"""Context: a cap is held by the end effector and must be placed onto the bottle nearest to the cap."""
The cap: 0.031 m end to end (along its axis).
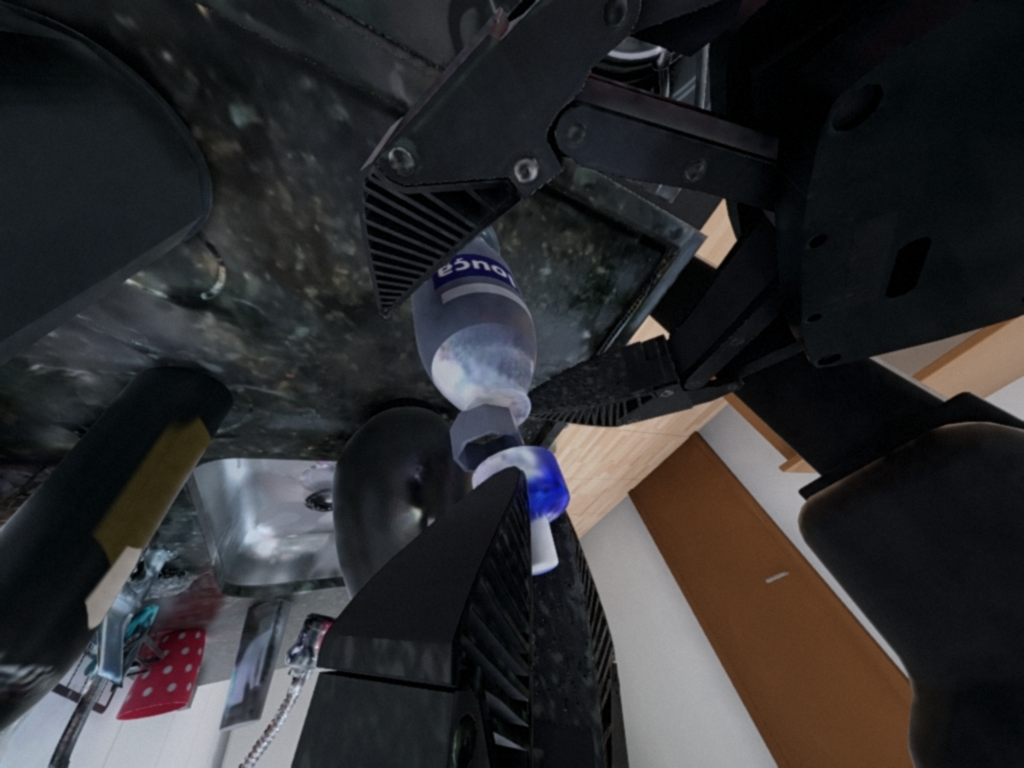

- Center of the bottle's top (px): (490, 453)
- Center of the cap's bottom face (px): (514, 471)
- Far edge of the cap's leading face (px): (519, 492)
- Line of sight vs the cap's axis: 60°
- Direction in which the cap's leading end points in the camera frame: [-0.23, -0.66, 0.71]
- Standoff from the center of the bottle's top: 5.3 mm
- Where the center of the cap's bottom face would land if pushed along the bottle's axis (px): (511, 459)
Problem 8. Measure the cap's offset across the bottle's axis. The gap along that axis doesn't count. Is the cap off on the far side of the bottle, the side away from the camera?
Yes
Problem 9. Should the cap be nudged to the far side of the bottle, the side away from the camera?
No
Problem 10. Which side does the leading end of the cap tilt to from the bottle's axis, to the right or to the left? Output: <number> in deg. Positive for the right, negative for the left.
0
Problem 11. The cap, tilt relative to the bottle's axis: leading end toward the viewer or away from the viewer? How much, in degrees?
0°
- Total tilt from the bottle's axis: 1°
